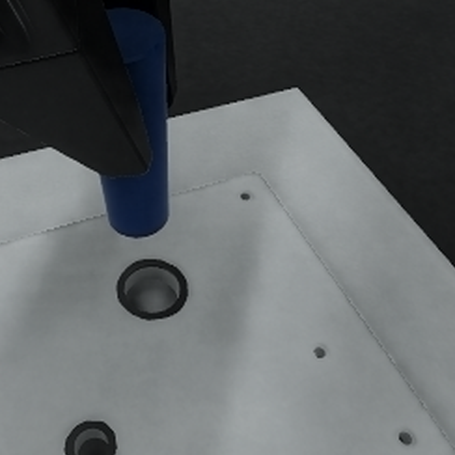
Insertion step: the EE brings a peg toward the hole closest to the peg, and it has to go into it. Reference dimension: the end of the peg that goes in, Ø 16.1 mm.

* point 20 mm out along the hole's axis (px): [153, 249]

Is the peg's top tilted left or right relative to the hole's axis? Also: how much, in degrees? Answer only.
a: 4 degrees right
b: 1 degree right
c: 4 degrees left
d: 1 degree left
c

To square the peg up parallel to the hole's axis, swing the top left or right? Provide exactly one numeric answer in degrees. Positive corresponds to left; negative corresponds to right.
-4

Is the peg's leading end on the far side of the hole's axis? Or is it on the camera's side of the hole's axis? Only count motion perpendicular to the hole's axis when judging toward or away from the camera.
far side
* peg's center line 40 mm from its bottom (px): [123, 82]
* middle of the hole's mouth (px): [152, 288]
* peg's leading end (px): [138, 214]
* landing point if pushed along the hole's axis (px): [138, 274]
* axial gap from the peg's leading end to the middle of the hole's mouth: 28 mm
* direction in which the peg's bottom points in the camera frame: [0.03, 0.51, 0.86]
